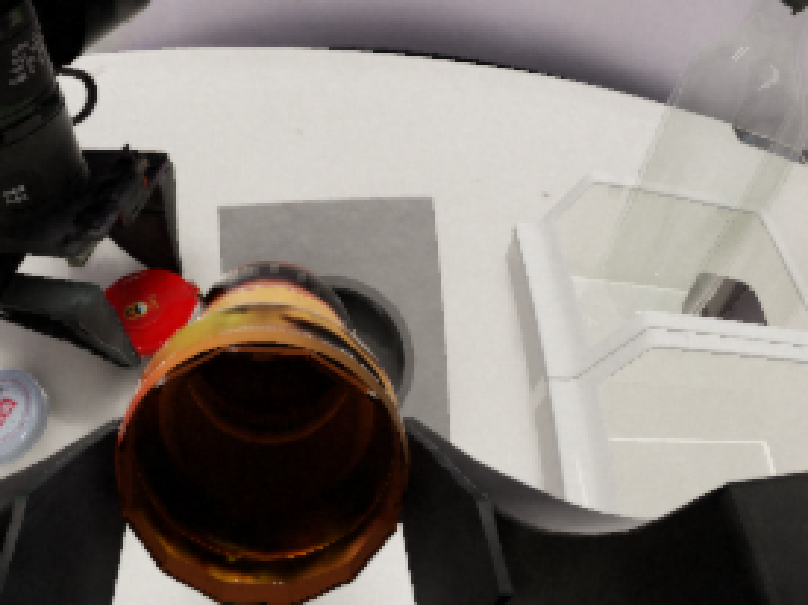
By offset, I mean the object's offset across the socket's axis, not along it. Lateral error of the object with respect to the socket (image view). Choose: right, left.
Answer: Left

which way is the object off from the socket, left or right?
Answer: left

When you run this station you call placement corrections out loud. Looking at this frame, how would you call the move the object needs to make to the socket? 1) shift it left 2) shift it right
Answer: 2

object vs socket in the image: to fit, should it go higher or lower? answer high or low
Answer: low

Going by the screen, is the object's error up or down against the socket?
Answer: The error is up on the screen.

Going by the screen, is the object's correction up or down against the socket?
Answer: The correction is down on the screen.

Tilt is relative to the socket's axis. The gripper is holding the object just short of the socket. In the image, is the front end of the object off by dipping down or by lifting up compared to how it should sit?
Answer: up
